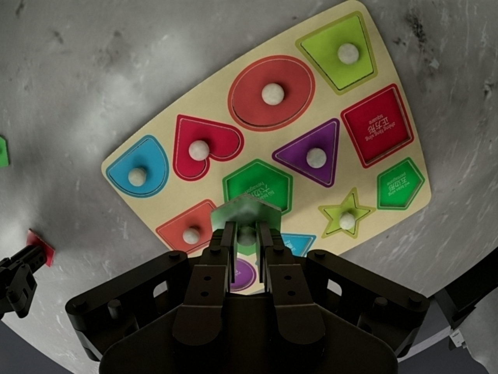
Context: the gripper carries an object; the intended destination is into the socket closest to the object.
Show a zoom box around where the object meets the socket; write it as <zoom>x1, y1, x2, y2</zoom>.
<zoom>160, 80, 330, 250</zoom>
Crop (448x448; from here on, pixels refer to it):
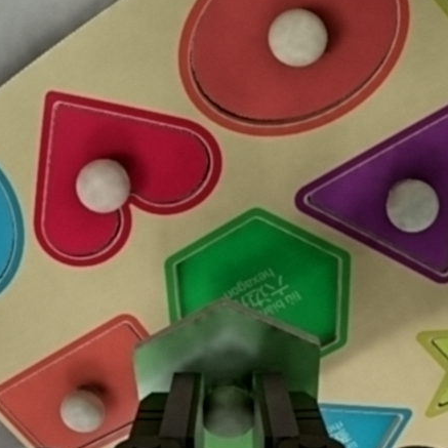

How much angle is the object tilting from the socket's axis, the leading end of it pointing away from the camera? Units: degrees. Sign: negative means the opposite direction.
-3

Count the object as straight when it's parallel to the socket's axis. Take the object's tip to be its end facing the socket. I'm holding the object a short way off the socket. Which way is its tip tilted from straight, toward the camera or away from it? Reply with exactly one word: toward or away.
toward

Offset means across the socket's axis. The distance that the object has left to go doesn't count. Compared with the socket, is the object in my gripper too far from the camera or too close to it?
It's too far from the camera.

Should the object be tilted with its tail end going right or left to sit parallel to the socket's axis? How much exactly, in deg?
left, 1°
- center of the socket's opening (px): x=259, y=303
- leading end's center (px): x=228, y=383
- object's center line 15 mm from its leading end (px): x=228, y=425
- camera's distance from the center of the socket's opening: 18.6 cm
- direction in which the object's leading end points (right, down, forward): [-0.02, -0.51, 0.86]
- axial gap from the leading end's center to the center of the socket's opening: 29.1 mm
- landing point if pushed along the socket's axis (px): x=229, y=322
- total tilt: 3°
